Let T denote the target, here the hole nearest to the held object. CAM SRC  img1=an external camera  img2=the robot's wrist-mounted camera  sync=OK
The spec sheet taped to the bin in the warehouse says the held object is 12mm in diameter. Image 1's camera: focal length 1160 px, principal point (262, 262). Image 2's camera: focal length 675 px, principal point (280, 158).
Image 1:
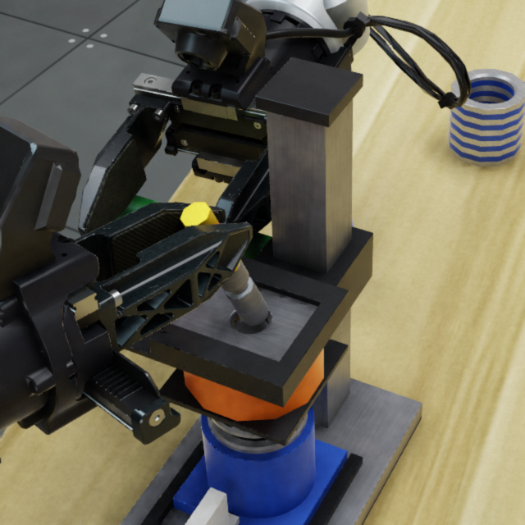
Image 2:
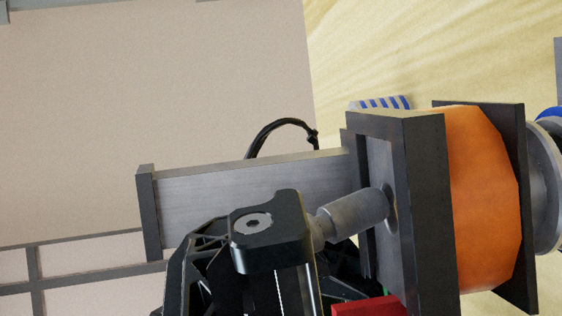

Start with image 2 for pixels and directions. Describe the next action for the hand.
Swing the held object's rear end 14° up in the image and 14° away from the camera, pivoting on its leading end. Shift the held object 2.4 mm down in the image. Then guide it straight in.
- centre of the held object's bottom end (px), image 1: (256, 315)
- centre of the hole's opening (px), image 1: (250, 319)
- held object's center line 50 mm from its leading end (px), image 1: (211, 240)
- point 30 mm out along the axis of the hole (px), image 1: (246, 263)
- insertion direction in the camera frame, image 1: [0.04, 0.75, 0.66]
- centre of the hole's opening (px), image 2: (388, 208)
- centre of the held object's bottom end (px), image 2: (380, 202)
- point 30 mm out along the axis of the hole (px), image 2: (295, 222)
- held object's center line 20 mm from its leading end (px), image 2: (327, 225)
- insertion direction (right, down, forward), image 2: [0.98, -0.13, 0.15]
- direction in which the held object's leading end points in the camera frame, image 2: [0.86, -0.33, 0.39]
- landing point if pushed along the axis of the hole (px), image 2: (387, 201)
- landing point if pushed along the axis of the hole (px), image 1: (256, 319)
